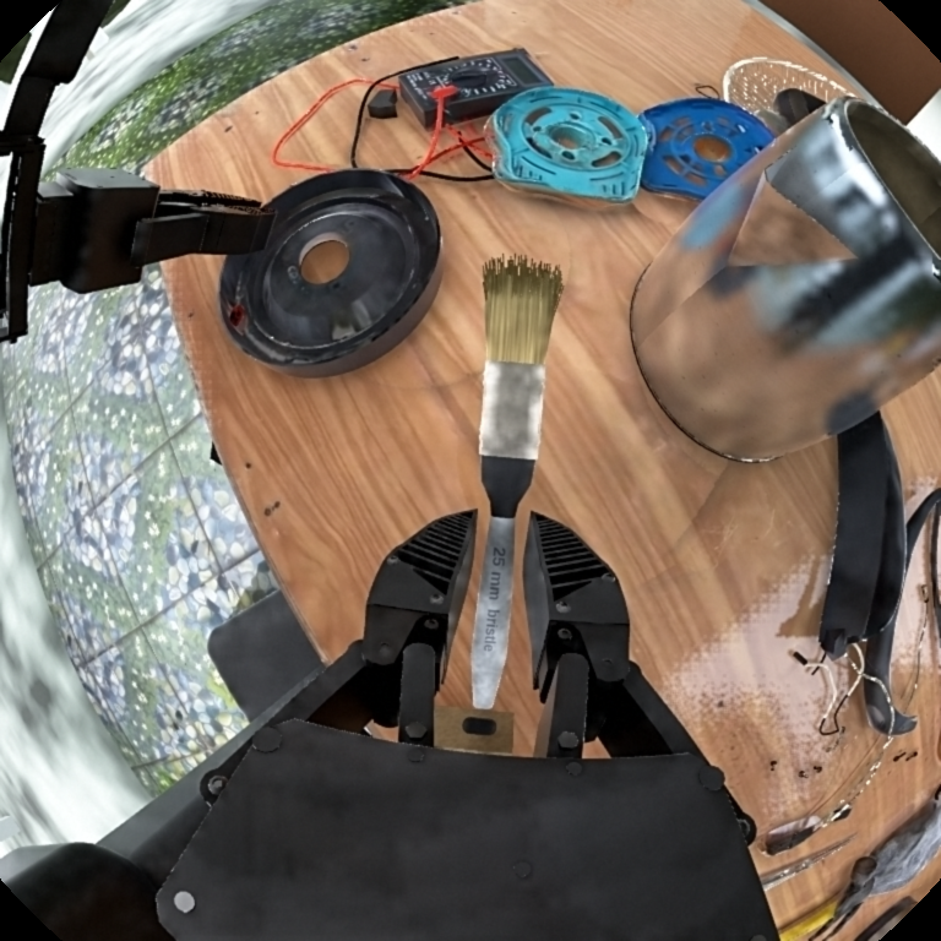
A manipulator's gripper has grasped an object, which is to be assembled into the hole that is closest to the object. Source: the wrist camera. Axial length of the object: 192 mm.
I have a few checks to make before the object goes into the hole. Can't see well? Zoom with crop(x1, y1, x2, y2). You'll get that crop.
crop(430, 610, 560, 740)
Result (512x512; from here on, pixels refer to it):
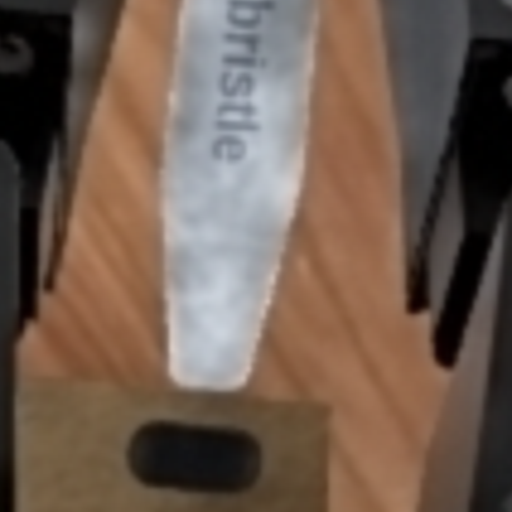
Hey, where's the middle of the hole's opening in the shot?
(194, 457)
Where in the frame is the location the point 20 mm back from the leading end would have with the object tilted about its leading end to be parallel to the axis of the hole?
(220, 276)
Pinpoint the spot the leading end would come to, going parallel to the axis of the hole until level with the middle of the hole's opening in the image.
(198, 454)
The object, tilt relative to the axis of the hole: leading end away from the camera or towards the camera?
towards
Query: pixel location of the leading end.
(208, 372)
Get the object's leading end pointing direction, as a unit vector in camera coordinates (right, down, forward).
[-0.07, 0.98, 0.19]
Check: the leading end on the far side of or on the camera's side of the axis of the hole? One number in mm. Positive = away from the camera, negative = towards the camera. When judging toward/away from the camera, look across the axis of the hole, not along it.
0.4
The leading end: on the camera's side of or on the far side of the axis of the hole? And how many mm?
0.4 mm to the far side
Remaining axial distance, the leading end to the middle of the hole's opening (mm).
20.3 mm
